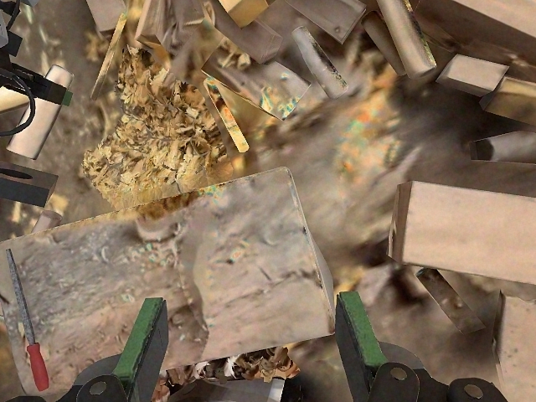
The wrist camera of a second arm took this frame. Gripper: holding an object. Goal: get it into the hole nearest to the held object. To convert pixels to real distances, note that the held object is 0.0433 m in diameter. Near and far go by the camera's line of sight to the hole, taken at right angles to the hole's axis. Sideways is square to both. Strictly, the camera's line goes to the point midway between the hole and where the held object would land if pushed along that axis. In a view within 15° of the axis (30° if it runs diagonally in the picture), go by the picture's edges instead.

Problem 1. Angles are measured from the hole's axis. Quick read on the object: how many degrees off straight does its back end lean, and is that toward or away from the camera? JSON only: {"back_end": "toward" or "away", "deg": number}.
{"back_end": "away", "deg": 7}
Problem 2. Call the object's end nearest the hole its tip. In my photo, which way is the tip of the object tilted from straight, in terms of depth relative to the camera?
Toward the camera
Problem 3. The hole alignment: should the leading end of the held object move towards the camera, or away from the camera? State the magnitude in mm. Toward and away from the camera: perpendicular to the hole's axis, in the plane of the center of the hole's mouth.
Hard to tell from this view: probably between 7 mm towards and 23 mm away. A closer look or another angle would help.
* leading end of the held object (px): (21, 154)
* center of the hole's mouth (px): (15, 173)
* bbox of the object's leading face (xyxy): [5, 148, 36, 160]
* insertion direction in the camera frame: [-0.34, 0.94, 0.10]
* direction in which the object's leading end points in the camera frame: [-0.40, 0.91, -0.09]
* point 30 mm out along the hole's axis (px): (20, 155)
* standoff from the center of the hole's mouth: 32 mm
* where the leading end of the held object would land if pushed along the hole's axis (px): (15, 173)
